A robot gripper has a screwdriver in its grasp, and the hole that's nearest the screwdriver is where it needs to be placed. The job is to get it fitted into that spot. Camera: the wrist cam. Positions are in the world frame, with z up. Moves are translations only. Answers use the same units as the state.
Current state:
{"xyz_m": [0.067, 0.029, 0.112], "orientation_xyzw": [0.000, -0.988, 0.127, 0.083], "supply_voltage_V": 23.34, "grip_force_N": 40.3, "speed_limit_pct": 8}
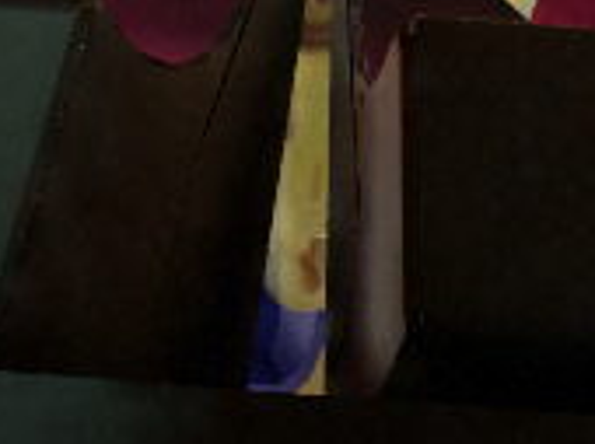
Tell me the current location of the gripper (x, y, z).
[0.067, 0.029, 0.112]
